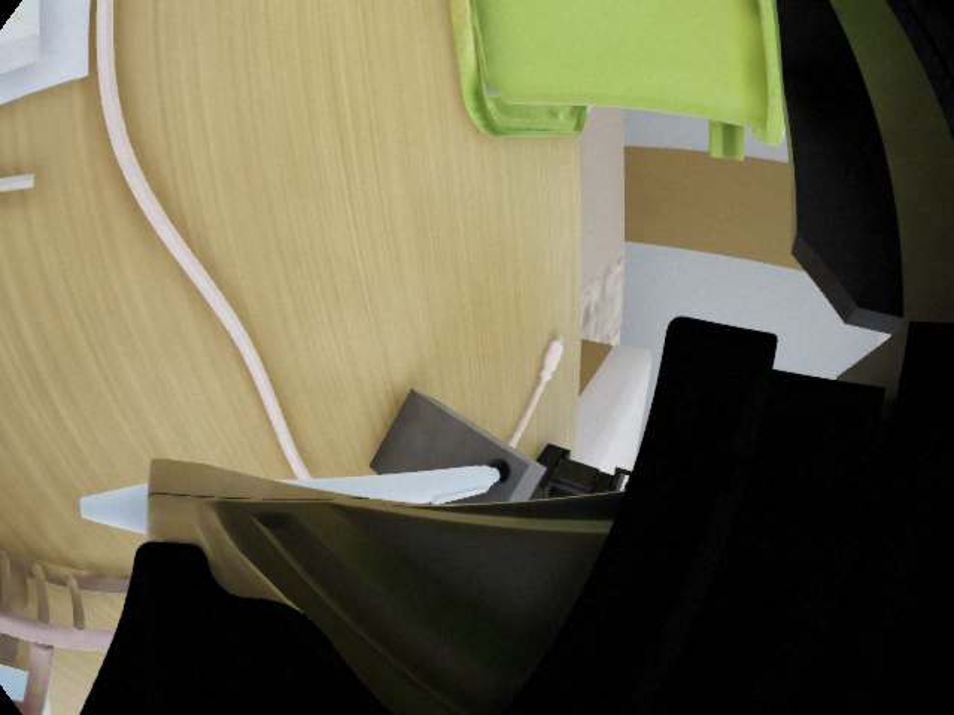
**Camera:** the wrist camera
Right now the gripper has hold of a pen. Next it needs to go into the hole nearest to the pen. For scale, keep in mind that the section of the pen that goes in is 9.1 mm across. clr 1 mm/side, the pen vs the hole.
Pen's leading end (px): (492, 475)
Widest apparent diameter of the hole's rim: 26 px
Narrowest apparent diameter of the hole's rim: 24 px
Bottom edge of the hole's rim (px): (495, 484)
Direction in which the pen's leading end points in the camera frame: [0.44, 0.19, 0.88]
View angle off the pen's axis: 25°
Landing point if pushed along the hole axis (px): (494, 475)

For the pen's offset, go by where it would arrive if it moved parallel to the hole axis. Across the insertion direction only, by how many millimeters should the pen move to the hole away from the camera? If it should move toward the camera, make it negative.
-1 mm

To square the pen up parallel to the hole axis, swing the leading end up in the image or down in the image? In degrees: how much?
Down, 7°

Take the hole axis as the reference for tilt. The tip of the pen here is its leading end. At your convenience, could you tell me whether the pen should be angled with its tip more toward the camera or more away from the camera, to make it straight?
Toward

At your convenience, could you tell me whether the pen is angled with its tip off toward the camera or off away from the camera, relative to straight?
Away
